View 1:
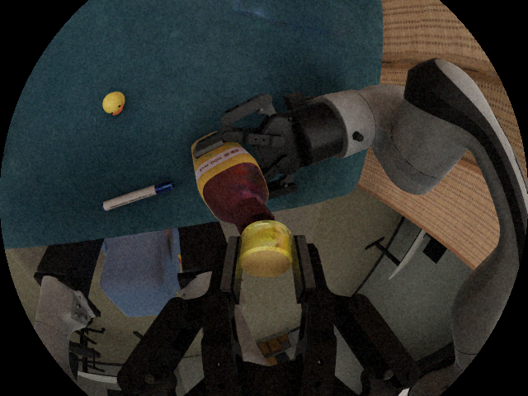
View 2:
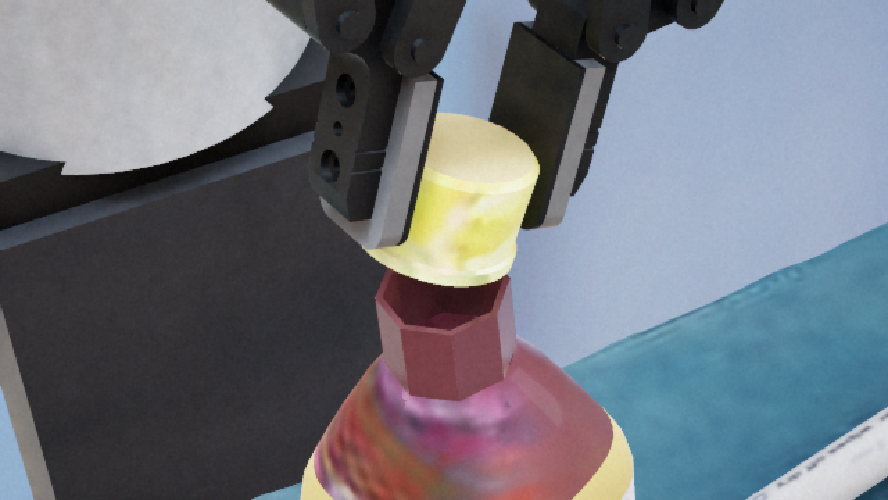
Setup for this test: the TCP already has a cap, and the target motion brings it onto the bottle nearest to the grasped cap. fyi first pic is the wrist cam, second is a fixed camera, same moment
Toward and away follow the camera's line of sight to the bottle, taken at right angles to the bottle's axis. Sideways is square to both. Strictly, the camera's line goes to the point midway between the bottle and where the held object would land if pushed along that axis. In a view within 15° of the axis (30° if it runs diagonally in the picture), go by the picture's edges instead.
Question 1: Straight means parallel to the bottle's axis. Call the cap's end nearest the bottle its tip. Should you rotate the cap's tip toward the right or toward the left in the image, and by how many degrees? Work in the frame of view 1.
Toward the left, 22°
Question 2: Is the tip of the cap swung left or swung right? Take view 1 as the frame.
It's swung right.
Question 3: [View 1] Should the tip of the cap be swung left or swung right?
It should be swung left.
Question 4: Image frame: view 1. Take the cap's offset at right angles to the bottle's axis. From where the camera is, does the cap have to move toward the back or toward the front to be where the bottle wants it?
front
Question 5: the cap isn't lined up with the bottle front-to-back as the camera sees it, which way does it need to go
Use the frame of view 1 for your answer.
forward, toward the camera
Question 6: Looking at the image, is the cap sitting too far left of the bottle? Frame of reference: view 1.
No
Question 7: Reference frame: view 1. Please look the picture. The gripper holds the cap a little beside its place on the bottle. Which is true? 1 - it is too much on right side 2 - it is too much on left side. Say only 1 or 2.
1
